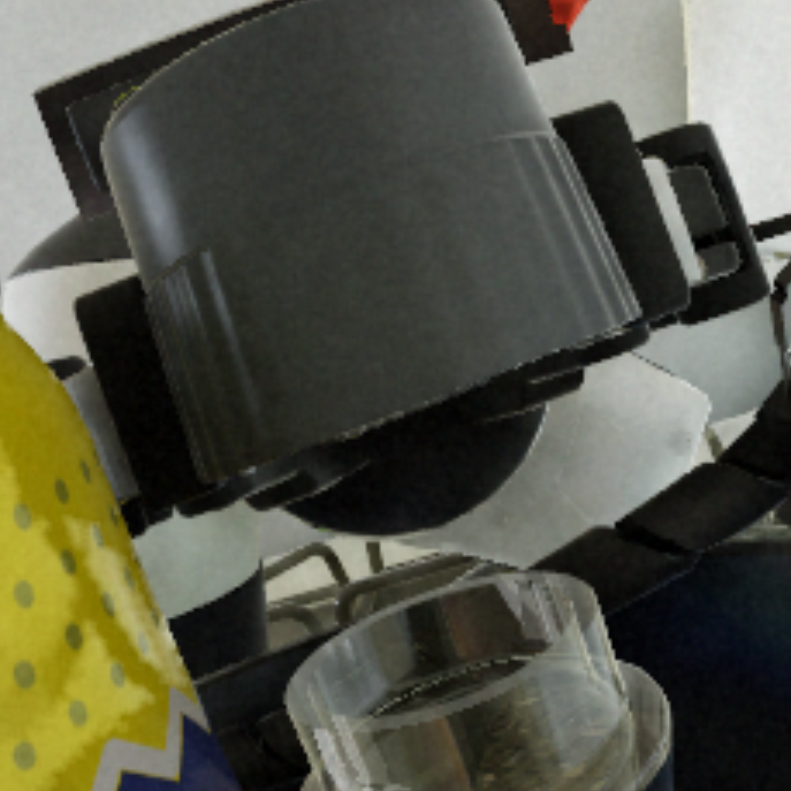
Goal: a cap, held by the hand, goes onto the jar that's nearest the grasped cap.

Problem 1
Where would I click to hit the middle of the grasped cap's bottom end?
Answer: (421, 398)
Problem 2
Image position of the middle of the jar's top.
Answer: (438, 643)
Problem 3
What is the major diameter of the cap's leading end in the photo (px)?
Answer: 472
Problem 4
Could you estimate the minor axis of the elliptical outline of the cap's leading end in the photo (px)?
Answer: 9
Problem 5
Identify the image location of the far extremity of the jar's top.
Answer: (424, 590)
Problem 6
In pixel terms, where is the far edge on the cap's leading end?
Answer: (415, 396)
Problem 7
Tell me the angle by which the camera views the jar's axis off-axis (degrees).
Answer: 68
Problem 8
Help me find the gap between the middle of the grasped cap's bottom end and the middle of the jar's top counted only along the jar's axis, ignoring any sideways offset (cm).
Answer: 2.41
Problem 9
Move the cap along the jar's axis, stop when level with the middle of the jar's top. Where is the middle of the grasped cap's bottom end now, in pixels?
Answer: (496, 624)
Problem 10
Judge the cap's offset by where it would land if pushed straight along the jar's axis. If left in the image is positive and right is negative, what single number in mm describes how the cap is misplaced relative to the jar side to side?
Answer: -6.2 mm
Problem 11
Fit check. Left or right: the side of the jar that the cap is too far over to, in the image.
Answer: Right
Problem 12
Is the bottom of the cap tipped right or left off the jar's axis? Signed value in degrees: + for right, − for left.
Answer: +3
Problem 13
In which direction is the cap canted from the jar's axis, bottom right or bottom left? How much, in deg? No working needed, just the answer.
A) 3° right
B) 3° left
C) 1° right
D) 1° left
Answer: A
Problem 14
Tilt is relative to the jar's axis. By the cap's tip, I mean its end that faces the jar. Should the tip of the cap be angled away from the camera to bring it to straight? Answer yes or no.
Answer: yes
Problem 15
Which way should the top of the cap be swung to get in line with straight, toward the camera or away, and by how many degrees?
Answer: Toward the camera, 8°
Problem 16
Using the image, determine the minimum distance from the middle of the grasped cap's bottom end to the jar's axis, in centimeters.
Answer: 0.62
